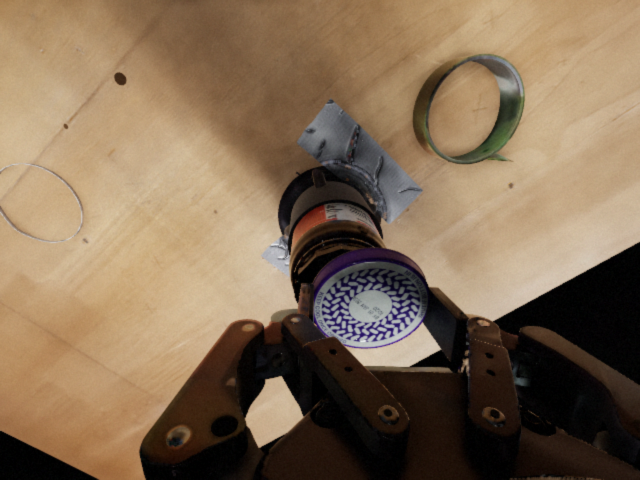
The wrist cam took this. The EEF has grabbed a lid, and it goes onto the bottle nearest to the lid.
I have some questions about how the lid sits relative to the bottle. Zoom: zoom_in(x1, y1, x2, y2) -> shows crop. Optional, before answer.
zoom_in(250, 200, 480, 430)
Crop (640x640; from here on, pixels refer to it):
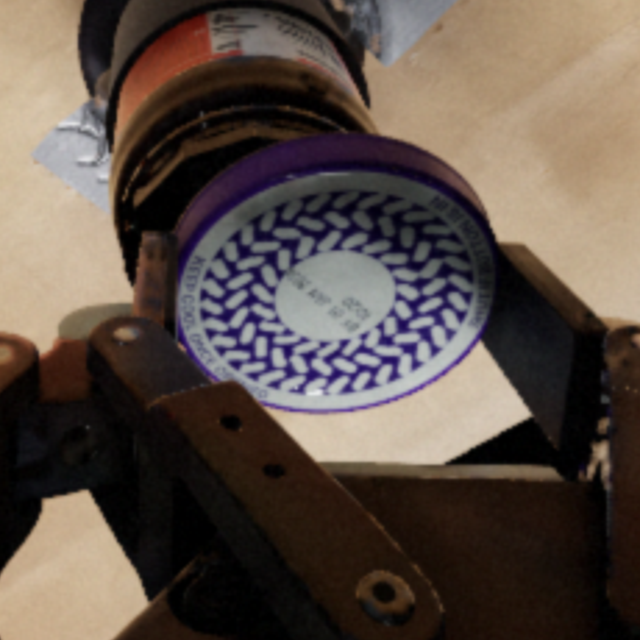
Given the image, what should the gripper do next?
Swing the lid's rear end 4.7 degrees to the near side, pivoting on its leading end. Move the lid 13.4 mm left and 0.8 mm to the far side. Then push it straight on.
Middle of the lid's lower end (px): (328, 269)
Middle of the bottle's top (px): (261, 259)
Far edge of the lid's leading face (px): (350, 380)
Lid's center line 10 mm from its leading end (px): (336, 302)
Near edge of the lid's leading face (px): (301, 134)
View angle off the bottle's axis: 35.2 degrees
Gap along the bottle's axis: 9.2 mm
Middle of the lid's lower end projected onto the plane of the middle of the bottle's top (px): (320, 244)
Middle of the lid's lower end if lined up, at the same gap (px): (265, 285)
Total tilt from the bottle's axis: 4.9 degrees
